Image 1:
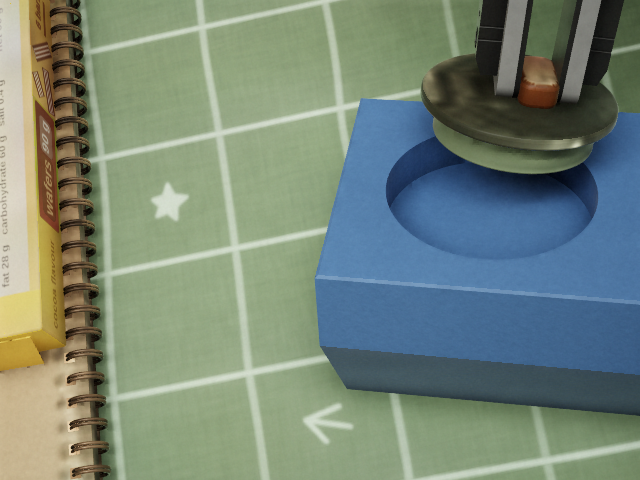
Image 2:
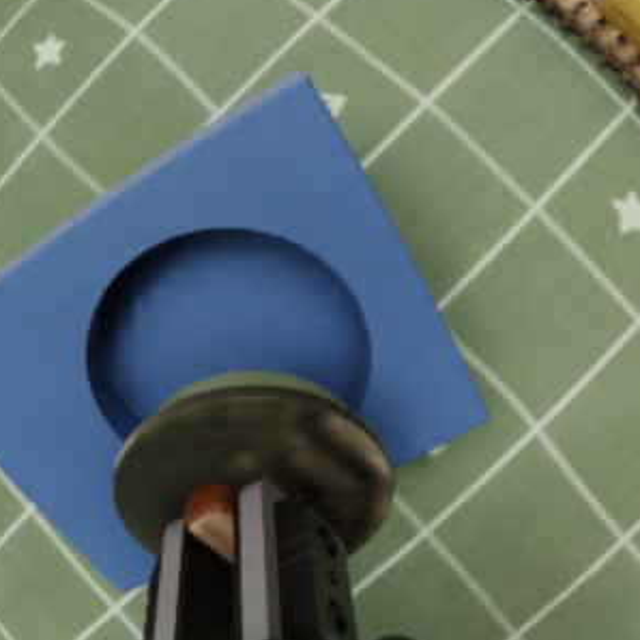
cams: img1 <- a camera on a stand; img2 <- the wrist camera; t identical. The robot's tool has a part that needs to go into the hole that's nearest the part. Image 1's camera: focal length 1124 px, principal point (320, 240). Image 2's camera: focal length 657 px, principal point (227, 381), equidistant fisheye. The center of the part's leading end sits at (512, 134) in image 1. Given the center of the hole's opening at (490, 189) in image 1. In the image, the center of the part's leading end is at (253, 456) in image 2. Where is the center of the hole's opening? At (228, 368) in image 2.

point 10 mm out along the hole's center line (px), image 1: (492, 162)
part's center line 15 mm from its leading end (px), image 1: (520, 90)
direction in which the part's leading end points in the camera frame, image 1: [-0.07, 0.83, 0.55]
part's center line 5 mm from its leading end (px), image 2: (253, 473)
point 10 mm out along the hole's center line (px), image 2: (227, 391)
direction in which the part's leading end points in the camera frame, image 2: [0.02, -0.63, 0.78]
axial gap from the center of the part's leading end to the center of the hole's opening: 7 mm
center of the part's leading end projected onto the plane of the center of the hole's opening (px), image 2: (252, 438)
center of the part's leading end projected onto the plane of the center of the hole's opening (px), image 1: (510, 153)
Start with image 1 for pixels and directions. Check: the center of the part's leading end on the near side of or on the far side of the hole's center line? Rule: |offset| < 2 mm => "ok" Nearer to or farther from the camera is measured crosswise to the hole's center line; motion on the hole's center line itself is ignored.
far side
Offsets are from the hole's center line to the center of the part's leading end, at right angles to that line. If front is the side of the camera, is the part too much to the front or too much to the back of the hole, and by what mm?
Too much to the back, 18 mm.
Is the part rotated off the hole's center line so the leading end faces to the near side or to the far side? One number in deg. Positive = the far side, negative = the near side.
-9
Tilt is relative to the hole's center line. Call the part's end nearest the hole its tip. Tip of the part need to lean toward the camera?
No
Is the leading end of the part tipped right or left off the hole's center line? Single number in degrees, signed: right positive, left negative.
-5
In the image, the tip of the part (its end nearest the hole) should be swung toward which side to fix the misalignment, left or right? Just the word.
right
